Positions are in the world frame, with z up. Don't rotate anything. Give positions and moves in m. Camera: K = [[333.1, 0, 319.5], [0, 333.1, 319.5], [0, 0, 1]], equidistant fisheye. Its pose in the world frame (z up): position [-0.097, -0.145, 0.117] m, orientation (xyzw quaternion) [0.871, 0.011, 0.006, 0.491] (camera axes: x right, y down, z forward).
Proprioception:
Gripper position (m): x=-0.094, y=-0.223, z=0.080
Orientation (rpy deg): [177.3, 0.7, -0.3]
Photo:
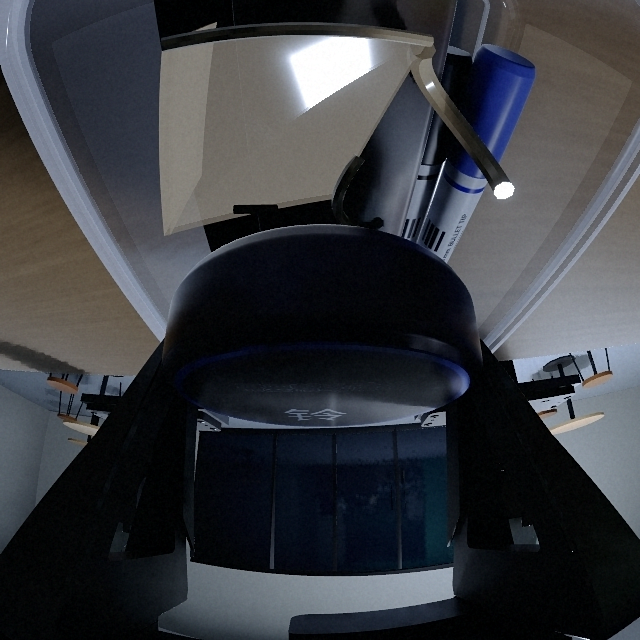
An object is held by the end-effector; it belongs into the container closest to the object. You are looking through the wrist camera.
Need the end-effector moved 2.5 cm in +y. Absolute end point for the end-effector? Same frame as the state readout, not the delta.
x=-0.094, y=-0.198, z=0.080

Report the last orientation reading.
[177.3, 0.7, -0.3]

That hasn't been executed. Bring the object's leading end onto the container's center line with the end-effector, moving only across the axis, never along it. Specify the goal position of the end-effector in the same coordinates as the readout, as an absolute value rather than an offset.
x=-0.089, y=-0.224, z=0.080
